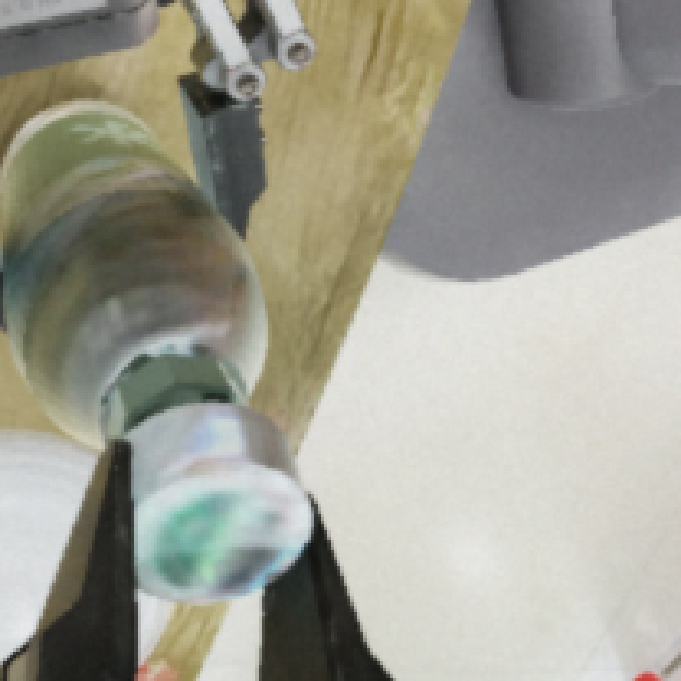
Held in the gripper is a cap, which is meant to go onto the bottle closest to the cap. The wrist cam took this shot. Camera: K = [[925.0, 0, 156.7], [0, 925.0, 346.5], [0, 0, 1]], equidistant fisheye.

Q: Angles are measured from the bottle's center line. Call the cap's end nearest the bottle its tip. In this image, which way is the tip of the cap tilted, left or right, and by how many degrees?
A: Right, 7 degrees

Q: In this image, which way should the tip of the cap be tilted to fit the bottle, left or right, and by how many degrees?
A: Left, 7 degrees

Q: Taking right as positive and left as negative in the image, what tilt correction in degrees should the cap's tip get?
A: -7°

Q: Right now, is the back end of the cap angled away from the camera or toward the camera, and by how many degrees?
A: Away from the camera, 9 degrees

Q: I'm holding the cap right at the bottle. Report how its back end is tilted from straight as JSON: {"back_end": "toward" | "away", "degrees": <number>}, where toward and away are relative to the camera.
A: {"back_end": "away", "degrees": 9}

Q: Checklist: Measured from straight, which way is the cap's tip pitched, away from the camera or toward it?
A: The tip is pitched 9° toward the camera.

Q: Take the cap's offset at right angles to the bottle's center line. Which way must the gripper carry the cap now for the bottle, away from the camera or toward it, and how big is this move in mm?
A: Away from the camera, 3 mm.

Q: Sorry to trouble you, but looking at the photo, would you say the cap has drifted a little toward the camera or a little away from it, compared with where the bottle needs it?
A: toward
